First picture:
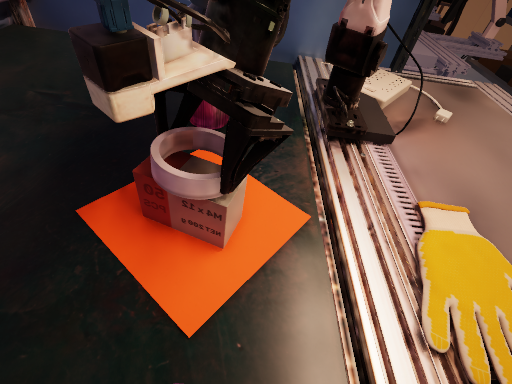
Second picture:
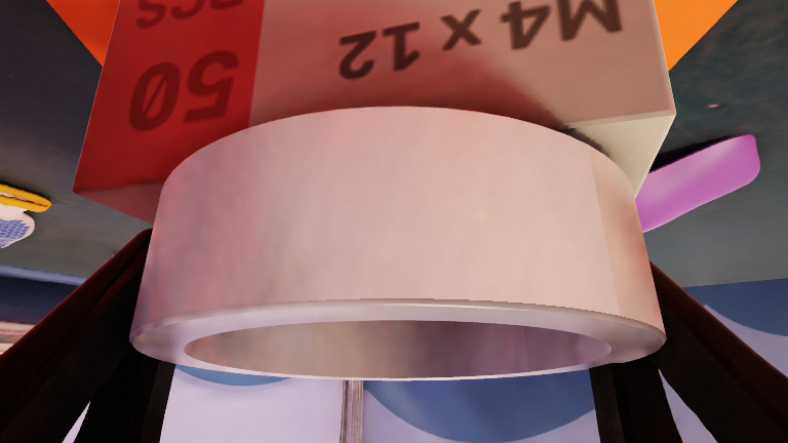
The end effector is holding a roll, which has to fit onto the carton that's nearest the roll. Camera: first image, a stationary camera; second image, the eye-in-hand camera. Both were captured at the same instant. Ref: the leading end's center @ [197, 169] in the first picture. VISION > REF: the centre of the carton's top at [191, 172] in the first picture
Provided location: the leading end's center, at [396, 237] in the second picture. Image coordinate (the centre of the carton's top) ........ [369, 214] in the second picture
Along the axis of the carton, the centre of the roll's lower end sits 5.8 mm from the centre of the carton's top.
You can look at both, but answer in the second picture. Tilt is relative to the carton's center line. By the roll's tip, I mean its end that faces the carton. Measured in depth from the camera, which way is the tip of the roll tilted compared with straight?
Away from the camera
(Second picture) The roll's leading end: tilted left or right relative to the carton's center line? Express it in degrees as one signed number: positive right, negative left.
-0.6
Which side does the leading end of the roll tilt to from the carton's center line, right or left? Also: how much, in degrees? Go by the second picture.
left, 0.6°
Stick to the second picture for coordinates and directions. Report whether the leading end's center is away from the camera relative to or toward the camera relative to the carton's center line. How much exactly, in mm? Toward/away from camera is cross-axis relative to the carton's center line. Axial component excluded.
toward, 2.4 mm
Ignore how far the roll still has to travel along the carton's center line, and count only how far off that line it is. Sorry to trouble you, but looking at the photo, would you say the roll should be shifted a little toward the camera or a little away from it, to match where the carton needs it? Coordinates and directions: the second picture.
away
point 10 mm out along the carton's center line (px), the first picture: [191, 165]
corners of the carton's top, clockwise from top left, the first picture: [131, 170], [162, 143], [248, 174], [227, 207]
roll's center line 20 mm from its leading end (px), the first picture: [198, 153]
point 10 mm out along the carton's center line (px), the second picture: [368, 260]
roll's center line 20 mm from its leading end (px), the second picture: [396, 338]
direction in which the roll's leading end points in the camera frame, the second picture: [0.00, -0.92, 0.40]
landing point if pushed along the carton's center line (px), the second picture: [397, 210]
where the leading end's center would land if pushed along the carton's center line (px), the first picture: [197, 174]
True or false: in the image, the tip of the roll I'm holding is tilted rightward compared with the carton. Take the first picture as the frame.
False
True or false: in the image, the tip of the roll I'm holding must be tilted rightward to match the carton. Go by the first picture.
True
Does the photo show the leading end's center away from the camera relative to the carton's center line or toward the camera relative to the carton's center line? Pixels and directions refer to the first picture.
toward
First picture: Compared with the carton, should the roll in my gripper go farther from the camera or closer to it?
It should go farther from the camera.
